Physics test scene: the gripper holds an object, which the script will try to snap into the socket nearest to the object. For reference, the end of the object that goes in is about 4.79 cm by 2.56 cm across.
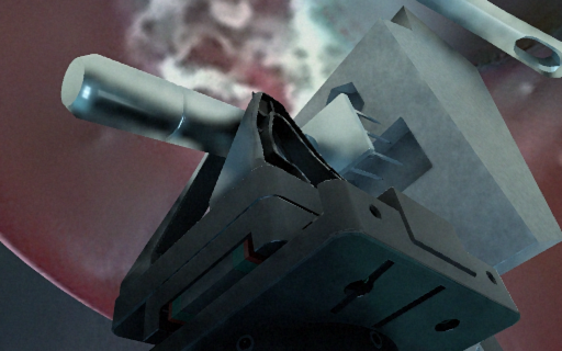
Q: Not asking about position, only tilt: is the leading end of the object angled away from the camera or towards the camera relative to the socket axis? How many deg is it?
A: Away, 4.9 degrees

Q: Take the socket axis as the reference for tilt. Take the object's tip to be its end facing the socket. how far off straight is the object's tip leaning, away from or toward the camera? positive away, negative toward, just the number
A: +4.9°

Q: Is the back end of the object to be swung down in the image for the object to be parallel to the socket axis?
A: Yes

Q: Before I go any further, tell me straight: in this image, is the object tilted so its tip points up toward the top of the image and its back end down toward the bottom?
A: No

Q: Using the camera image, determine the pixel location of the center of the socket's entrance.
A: (379, 173)

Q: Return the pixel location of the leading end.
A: (354, 172)

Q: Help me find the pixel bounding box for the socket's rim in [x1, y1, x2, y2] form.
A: [334, 115, 433, 227]

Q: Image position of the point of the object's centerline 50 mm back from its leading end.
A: (283, 149)

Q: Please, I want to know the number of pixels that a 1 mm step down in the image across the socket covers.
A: 2.0

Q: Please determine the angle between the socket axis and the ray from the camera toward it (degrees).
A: 37.6 degrees

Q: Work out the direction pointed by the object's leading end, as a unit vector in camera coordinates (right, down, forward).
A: [0.68, 0.18, 0.71]

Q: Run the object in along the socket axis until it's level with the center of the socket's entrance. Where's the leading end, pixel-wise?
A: (378, 174)

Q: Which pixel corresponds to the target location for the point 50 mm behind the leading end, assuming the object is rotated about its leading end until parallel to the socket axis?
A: (274, 166)
